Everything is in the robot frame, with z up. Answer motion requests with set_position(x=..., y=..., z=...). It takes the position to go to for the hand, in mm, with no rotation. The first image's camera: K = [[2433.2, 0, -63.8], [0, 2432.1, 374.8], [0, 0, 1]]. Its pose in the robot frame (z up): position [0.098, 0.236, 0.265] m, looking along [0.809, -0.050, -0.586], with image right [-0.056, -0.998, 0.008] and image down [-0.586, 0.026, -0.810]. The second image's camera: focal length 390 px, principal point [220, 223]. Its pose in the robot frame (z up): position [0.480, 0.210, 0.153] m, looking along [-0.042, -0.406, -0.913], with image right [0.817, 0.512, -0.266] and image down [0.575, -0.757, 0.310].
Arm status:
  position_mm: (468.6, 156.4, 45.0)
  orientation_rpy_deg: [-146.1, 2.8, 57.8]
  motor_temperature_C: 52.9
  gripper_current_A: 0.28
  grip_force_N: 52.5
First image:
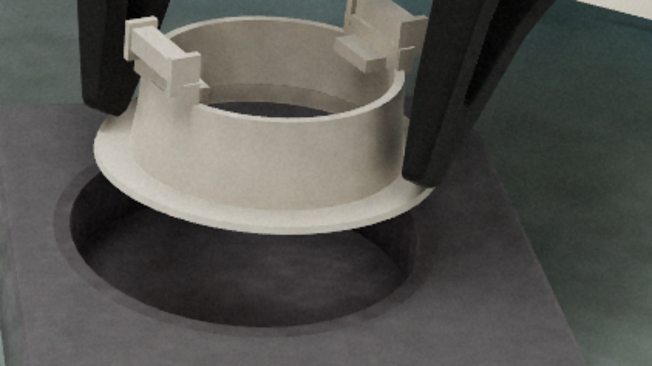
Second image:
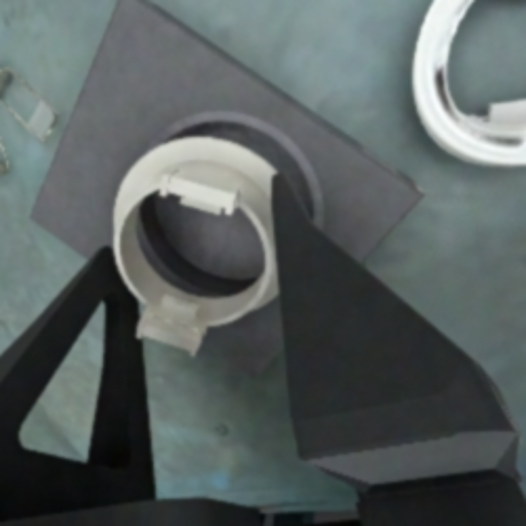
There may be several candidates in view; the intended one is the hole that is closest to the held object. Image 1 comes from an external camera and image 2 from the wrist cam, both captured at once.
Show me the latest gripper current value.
0.28 A
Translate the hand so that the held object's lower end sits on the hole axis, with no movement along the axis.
set_position(x=468.5, y=159.1, z=45.0)
